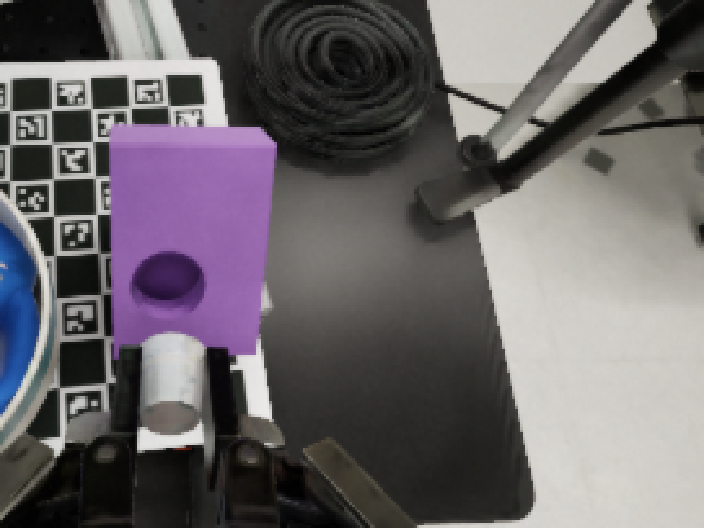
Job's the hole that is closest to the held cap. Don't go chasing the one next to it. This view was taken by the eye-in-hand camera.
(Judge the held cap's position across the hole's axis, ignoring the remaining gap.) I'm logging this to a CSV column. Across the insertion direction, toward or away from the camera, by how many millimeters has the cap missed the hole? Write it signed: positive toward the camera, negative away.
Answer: -15.0

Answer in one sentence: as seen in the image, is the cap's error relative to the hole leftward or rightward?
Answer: Its error is leftward.

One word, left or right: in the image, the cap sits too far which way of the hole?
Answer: left

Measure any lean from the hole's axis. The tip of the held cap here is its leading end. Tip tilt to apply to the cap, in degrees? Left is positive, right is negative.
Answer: +6°

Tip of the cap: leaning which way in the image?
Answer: Right

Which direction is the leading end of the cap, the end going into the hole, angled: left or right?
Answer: right

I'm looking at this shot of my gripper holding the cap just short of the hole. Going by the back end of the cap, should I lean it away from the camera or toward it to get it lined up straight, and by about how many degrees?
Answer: Toward the camera, 15°

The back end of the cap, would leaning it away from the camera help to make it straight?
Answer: No

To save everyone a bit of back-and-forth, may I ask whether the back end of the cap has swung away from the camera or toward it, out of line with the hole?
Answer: Away
